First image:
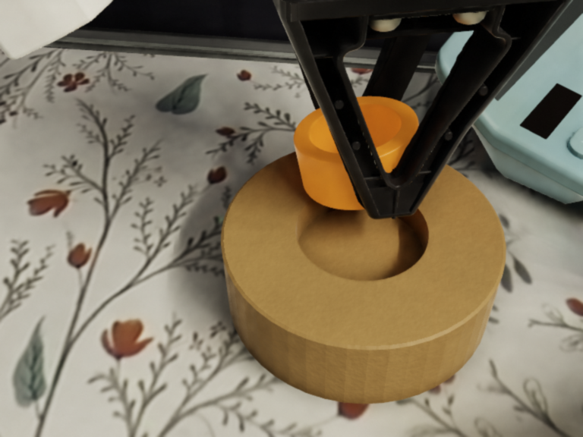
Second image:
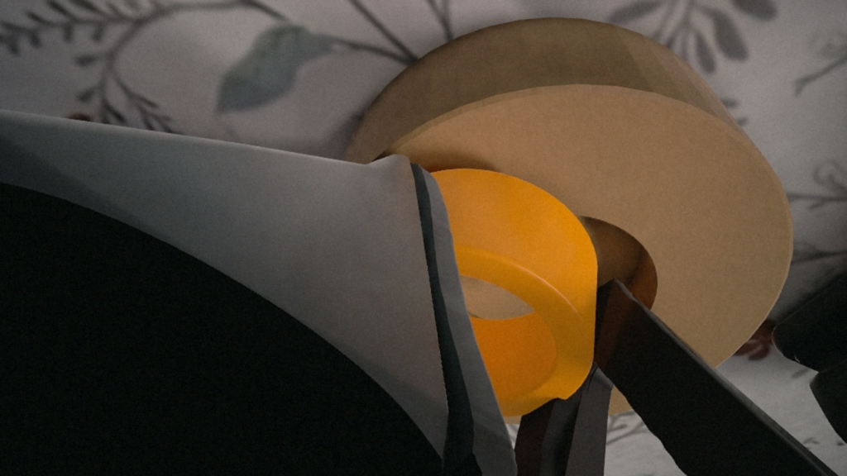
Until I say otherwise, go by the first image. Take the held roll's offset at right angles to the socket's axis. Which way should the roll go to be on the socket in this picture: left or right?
right
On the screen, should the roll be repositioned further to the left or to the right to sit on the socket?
It should be repositioned further to the right.
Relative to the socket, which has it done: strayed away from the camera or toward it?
away
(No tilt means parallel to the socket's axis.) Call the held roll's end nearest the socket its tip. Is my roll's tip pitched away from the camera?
No.
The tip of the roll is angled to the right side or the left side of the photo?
It is angled to the right side.
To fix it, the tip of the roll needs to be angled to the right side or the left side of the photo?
It needs to be angled to the left side.
